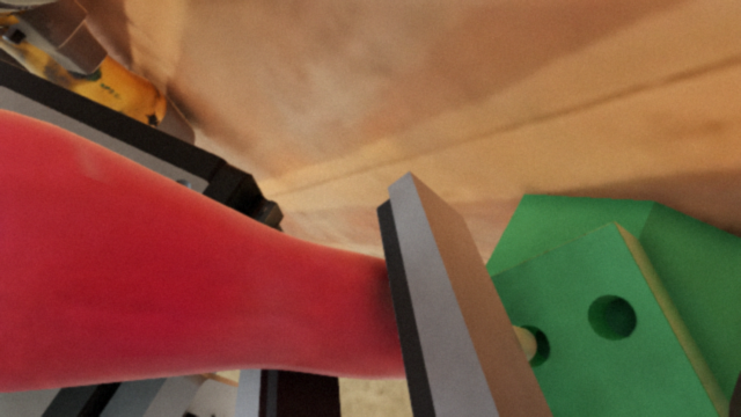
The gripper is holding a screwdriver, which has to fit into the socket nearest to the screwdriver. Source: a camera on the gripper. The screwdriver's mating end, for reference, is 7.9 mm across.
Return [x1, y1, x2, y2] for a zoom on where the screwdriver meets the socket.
[440, 270, 560, 390]
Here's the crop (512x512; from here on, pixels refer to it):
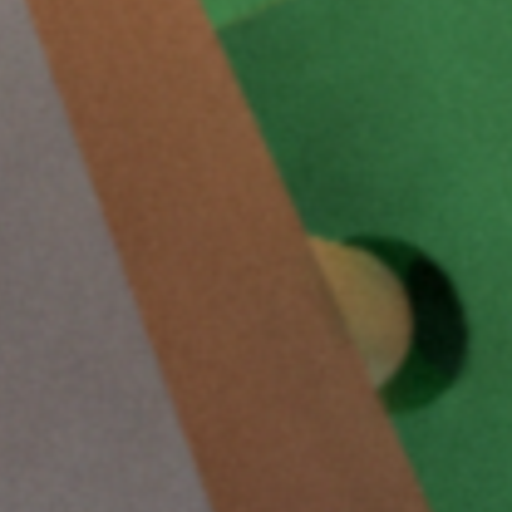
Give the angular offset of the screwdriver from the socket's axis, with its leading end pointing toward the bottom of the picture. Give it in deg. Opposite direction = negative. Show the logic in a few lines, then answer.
Leading end at [343, 320]
10 mm back along its center line: [261, 305]
If it were straight, that would be at [273, 330]
The difference has a component of 27.3 px toward the top of the picture
At about 20.88 px/mm, that's 27.3 / 20.88 = 1.3 mm
Its rear end leans asin(1.3 / 10) = 7° that way, so its leading end points toward the bottom of the picture
So: 7
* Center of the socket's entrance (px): [378, 324]
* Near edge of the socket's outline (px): [465, 311]
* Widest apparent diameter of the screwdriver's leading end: 151 px
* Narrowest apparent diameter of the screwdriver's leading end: 136 px
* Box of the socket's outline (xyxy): [294, 235, 467, 415]
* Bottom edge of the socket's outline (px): [401, 415]
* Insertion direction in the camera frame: [0.59, 0.17, 0.79]
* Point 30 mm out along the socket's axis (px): [141, 363]
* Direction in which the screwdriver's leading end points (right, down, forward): [0.64, 0.28, 0.72]
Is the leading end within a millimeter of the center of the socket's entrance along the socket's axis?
Yes
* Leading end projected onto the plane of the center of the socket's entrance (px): [347, 319]
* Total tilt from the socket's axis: 8 degrees
